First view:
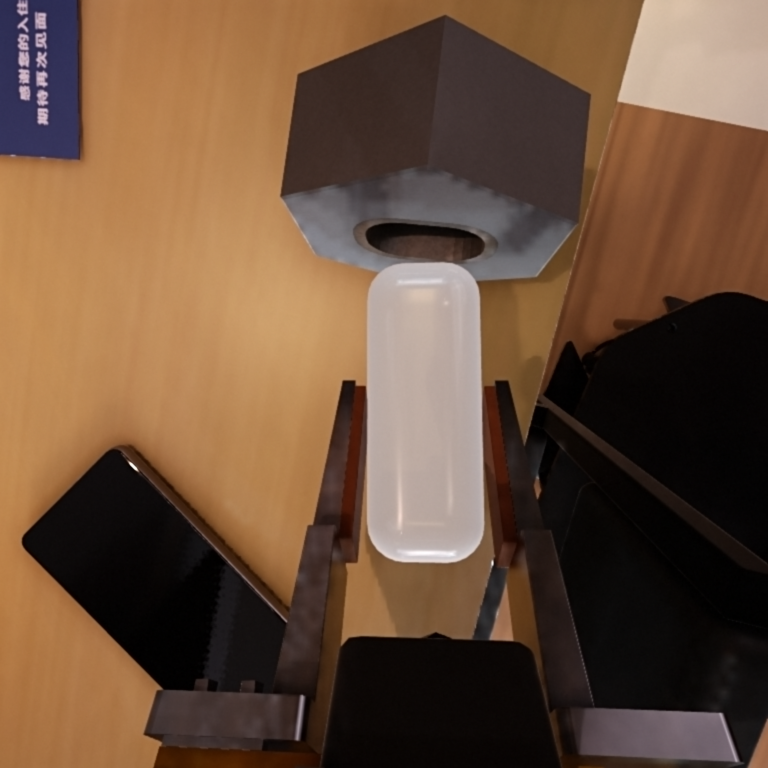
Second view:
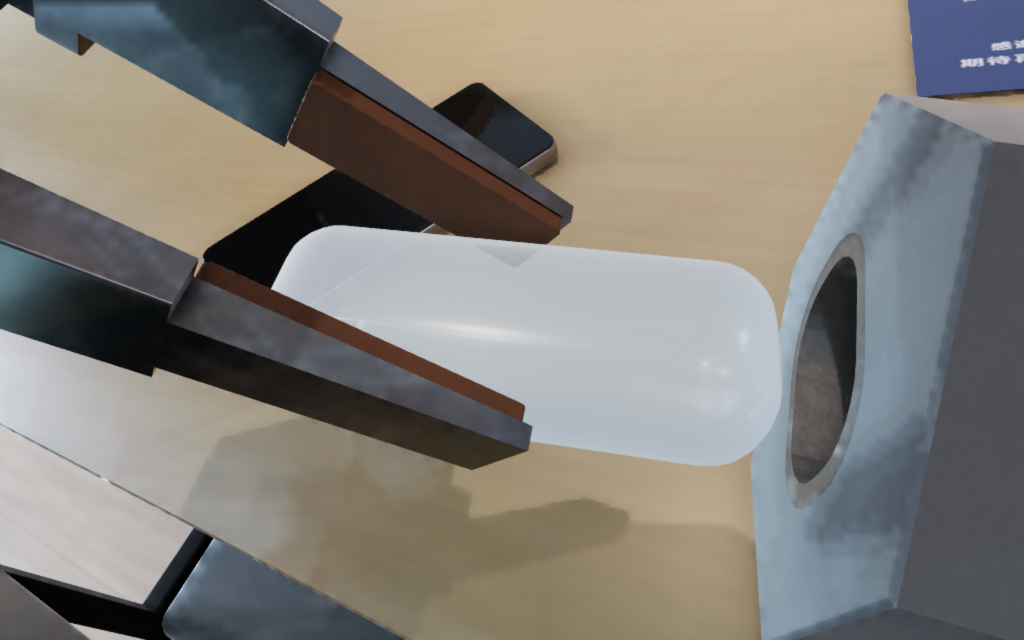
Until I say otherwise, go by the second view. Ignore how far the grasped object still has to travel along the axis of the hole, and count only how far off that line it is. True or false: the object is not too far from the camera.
False
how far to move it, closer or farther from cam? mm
closer, 2.6 mm
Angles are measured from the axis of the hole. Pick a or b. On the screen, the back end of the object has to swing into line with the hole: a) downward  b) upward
b
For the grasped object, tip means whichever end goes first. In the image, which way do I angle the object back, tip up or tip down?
Tip down
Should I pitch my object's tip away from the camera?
No.
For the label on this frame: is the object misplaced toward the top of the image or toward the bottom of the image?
Bottom
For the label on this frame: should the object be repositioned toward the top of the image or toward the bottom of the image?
Top
